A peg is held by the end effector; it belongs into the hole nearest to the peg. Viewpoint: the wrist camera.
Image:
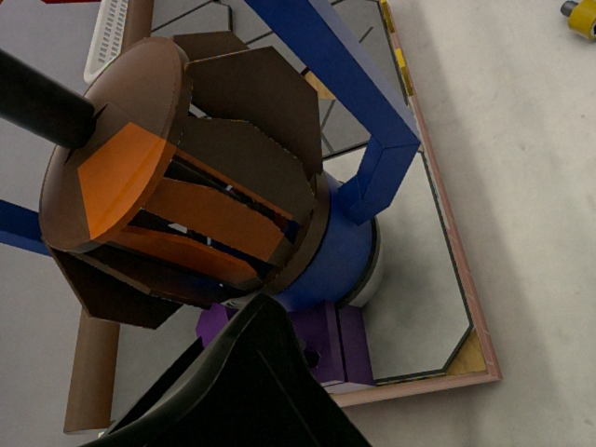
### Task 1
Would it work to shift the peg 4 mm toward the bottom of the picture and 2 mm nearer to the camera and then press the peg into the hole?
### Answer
Yes. It's already straight, so go ahead.
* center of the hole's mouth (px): (310, 358)
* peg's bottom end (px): (303, 345)
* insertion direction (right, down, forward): [0.59, 0.34, 0.73]
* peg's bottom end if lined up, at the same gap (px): (306, 357)
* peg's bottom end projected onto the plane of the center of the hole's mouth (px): (307, 346)
